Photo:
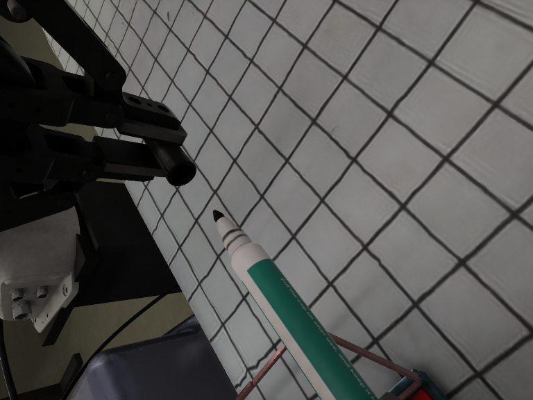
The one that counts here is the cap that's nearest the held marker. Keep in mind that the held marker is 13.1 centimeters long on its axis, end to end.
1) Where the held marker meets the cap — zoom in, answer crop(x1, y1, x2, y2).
crop(150, 150, 290, 290)
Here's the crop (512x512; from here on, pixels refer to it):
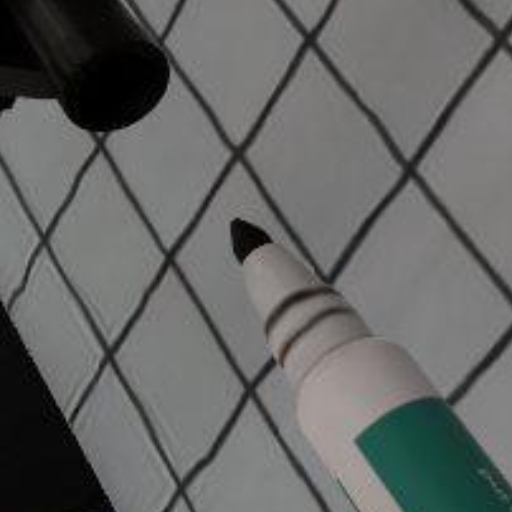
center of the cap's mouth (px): (119, 89)
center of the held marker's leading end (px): (234, 222)
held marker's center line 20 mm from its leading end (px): (308, 324)
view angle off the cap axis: 46 deg
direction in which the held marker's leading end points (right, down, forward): [-0.54, -0.64, 0.55]
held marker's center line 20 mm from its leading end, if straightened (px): (307, 324)
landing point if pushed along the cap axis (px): (153, 106)

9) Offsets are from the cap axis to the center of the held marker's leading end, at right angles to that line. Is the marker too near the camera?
No

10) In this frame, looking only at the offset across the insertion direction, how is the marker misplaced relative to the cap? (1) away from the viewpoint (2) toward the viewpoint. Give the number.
1

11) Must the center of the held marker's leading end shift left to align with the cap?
yes
